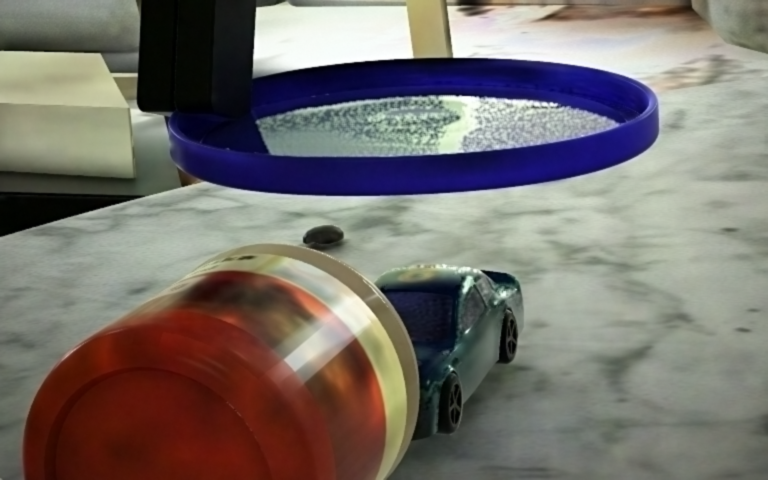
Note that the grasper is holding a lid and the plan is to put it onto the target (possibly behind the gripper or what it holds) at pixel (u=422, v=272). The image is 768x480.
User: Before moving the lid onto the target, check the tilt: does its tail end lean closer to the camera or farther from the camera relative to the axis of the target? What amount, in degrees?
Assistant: Closer, 1°
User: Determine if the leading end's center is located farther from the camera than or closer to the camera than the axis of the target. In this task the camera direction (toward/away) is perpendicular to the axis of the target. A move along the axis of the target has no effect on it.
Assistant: Farther
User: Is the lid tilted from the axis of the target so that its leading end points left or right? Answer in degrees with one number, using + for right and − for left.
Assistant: -1
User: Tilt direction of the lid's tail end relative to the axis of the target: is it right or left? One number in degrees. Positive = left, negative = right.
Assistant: -1
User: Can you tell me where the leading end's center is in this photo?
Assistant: [414, 142]
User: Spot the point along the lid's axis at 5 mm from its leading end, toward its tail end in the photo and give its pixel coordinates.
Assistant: [413, 114]
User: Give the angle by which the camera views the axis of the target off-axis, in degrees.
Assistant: 75°
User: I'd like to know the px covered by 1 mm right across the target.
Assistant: 5.5
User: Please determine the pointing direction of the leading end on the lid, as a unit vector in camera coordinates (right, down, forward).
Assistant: [0.05, 0.96, 0.27]
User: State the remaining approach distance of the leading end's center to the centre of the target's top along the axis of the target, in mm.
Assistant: 23.9 mm
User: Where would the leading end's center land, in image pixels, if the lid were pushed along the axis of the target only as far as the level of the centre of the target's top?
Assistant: [422, 270]
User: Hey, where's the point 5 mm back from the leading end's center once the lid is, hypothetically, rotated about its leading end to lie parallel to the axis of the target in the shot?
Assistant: [412, 114]
